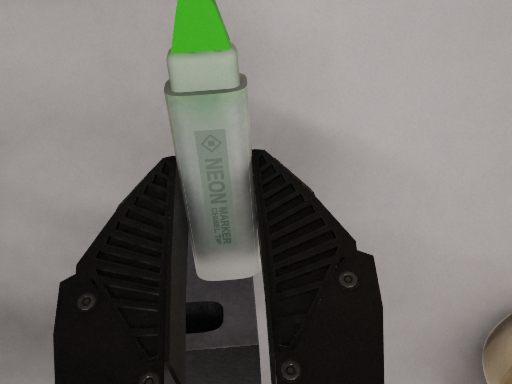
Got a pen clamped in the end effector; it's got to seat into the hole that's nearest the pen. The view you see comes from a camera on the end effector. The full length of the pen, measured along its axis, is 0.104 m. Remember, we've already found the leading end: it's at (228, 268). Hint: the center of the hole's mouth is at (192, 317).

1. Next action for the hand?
Move the pen 16.6 mm left and 4.9 mm to the far side. Then slide it straight in.
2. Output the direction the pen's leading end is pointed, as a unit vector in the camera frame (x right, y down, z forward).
[0.06, 0.80, 0.60]
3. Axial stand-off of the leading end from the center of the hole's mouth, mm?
29.3 mm
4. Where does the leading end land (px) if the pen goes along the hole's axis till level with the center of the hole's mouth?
(233, 319)
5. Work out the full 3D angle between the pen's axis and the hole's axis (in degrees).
1
